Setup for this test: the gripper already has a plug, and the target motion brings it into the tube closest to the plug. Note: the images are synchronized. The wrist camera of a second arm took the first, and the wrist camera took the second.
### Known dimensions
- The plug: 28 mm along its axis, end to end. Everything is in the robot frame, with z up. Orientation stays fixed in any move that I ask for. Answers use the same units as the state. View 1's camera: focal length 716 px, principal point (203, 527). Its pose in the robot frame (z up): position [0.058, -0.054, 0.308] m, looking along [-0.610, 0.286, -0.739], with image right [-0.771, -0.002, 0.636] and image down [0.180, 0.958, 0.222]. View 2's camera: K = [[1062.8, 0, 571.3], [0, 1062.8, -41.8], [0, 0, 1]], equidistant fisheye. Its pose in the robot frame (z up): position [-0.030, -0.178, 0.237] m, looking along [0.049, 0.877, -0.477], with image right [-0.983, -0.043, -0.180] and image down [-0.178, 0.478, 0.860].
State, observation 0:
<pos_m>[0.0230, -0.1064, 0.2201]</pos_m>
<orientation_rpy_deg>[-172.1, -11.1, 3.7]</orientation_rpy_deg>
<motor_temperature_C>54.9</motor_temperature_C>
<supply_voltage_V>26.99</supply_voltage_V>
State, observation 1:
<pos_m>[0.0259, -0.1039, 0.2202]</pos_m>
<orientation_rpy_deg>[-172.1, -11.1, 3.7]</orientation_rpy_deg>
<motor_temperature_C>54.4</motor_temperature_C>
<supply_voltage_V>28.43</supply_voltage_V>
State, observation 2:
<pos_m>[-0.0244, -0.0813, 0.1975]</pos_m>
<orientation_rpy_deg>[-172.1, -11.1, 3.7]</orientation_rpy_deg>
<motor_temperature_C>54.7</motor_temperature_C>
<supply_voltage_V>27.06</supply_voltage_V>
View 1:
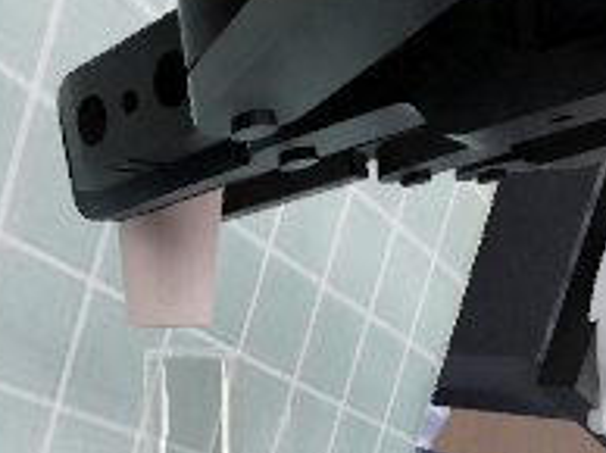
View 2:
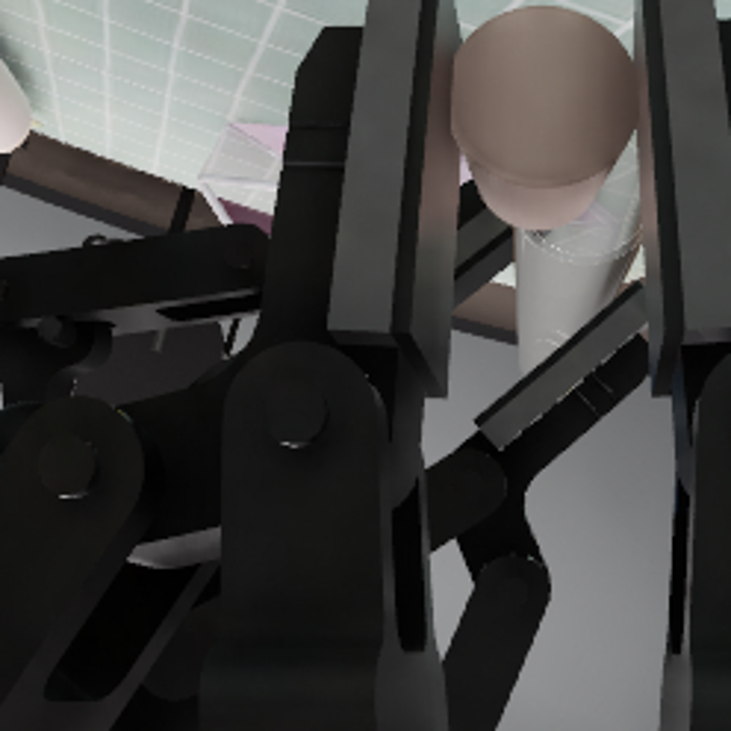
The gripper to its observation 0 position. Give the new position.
[0.0230, -0.1064, 0.2201]

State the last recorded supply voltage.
27.06 V
